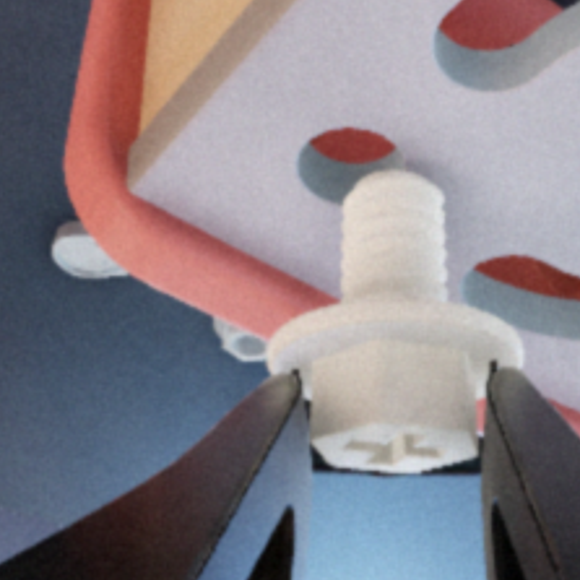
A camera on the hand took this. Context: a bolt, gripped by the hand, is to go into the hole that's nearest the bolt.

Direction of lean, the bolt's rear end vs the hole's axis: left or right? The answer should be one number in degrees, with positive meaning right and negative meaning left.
1
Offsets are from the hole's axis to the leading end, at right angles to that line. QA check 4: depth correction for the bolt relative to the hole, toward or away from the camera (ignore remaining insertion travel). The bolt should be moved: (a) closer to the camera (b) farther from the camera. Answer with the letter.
a
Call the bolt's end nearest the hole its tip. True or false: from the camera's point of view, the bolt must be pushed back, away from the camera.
False
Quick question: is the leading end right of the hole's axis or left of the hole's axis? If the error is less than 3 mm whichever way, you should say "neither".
right
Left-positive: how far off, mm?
-6 mm
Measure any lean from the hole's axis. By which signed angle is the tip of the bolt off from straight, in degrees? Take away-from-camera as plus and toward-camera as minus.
-12°
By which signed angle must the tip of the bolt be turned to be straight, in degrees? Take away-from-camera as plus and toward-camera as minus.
+12°
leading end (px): [396, 190]
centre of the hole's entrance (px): [351, 168]
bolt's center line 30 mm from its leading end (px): [398, 388]
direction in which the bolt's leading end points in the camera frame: [-0.01, -0.77, 0.64]
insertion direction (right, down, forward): [0.01, -0.62, 0.79]
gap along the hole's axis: 3 mm
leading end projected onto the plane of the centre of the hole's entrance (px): [396, 177]
